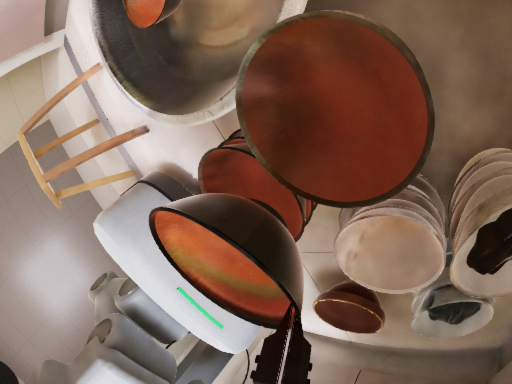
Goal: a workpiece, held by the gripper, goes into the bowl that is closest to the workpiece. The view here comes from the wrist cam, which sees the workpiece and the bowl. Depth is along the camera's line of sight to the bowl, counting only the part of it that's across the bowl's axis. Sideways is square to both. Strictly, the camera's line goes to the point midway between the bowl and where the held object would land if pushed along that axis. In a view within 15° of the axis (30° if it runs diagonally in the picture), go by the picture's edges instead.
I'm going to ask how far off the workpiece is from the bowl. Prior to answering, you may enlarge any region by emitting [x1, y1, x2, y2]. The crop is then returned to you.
[170, 60, 460, 350]
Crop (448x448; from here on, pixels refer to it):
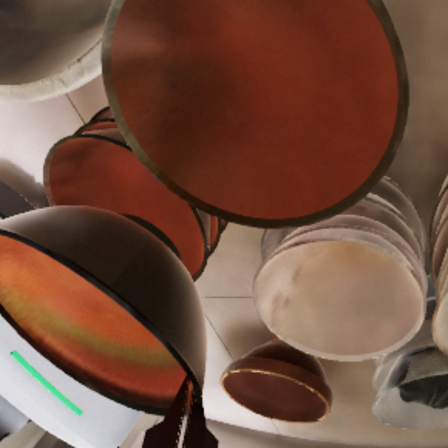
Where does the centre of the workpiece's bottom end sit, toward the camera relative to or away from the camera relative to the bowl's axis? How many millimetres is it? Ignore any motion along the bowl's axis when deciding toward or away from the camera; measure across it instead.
Toward, 27.3 mm
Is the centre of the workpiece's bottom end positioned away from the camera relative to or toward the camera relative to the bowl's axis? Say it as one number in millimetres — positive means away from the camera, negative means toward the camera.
-27.3
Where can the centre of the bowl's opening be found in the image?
[116, 222]
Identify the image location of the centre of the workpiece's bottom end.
[140, 252]
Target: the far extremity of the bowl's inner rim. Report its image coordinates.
[90, 257]
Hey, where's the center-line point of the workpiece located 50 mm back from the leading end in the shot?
[83, 324]
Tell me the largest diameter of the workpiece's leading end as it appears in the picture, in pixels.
96 px
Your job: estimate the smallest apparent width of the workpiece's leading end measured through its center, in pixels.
55 px
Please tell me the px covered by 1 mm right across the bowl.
1.6
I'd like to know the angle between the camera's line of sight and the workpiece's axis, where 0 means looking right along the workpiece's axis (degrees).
56°
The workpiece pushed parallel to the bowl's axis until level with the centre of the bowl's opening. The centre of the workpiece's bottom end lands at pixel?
[161, 225]
